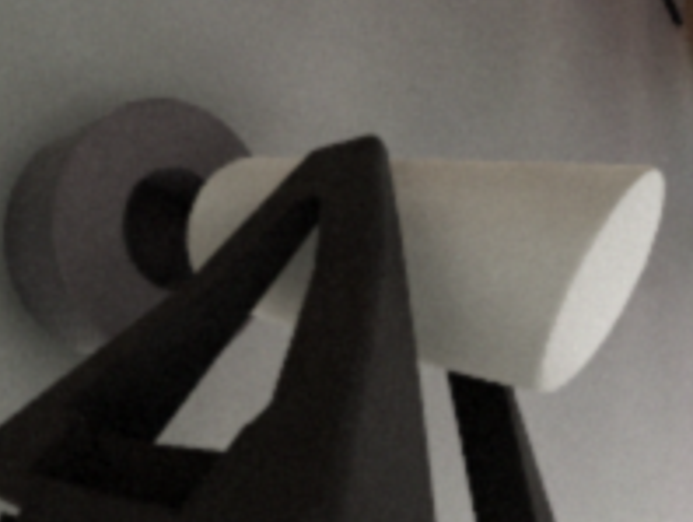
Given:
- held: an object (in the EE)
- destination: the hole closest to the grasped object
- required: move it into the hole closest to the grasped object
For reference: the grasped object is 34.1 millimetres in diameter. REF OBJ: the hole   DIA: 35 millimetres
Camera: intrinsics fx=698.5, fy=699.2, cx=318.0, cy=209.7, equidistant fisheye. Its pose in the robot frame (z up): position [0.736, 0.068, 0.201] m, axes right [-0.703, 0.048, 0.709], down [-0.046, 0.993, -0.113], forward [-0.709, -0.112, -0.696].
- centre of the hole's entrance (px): [177, 228]
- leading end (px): [249, 234]
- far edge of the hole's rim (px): [225, 221]
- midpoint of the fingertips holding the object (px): [399, 208]
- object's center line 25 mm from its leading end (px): [326, 245]
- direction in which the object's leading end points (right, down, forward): [-0.67, -0.06, 0.74]
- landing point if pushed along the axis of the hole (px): [149, 247]
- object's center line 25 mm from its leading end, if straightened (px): [331, 222]

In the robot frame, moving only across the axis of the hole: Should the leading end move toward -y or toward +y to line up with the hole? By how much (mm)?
-y, 5.4 mm

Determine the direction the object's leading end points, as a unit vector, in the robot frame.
[-0.05, -0.18, -0.98]

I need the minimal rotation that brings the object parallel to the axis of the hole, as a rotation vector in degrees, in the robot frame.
[10, -3, 0]

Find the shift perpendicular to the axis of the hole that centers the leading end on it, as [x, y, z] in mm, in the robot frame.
[-9.4, -5.4, 0.0]

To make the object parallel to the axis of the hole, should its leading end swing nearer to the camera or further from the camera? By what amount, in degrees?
nearer, 4 deg

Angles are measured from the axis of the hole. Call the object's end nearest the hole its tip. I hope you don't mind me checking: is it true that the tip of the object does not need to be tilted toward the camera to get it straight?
No

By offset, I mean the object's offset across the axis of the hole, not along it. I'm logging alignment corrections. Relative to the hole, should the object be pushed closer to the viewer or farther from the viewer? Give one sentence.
It should be pushed farther from the viewer.

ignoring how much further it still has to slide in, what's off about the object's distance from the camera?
it's too close
